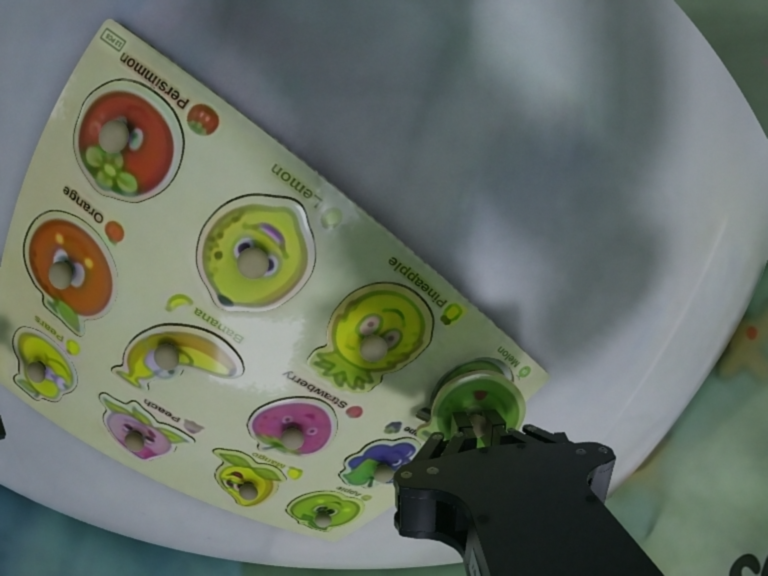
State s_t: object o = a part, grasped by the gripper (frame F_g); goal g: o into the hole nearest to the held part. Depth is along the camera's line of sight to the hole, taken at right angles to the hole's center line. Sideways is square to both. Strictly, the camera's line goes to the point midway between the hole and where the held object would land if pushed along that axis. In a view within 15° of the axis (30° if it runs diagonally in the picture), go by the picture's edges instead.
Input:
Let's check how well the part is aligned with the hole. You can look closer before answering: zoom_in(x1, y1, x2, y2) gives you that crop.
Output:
zoom_in(380, 320, 580, 520)
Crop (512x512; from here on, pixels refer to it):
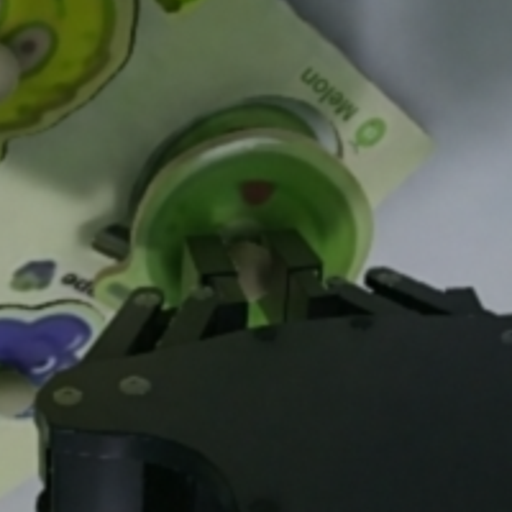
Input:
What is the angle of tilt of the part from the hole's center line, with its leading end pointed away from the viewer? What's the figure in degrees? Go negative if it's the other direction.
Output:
17
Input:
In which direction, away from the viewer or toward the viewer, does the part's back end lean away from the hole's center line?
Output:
toward
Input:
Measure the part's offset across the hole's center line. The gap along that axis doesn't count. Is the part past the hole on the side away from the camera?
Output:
No
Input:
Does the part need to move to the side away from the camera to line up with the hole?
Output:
Yes
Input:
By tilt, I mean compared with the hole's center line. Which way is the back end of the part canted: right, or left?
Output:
It's canted left.
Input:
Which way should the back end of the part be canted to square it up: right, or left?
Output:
It should be canted right.
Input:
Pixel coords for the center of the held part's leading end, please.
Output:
(232, 259)
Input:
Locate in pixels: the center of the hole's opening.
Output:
(220, 208)
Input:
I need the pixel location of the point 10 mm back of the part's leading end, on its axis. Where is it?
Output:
(242, 285)
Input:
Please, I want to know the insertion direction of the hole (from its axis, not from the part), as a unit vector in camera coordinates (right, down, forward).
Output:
[-0.19, -0.43, 0.88]
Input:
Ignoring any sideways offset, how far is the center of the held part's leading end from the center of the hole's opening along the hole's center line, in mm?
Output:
17.3 mm
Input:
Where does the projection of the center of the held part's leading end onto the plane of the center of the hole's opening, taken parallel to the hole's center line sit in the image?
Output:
(204, 206)
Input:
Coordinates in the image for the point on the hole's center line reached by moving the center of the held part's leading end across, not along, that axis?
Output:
(249, 260)
